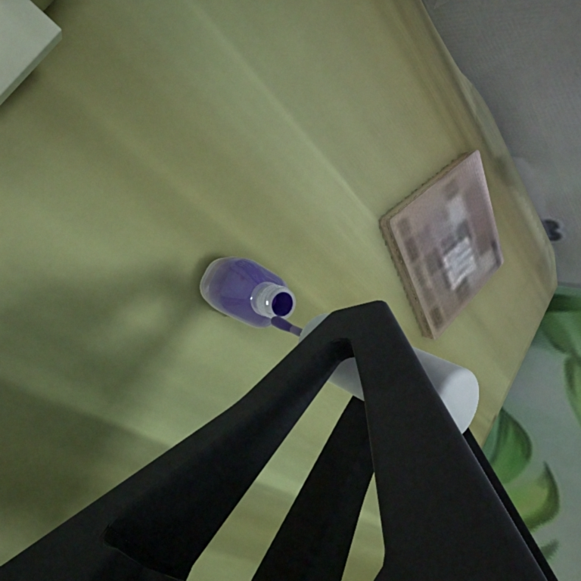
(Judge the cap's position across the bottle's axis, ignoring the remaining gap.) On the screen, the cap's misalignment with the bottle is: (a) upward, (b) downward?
(b) downward
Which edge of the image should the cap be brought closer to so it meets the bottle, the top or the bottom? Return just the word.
top
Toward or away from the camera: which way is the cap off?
Toward the camera
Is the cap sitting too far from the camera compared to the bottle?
No
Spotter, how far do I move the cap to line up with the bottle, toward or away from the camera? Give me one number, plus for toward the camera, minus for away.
-4.8 mm
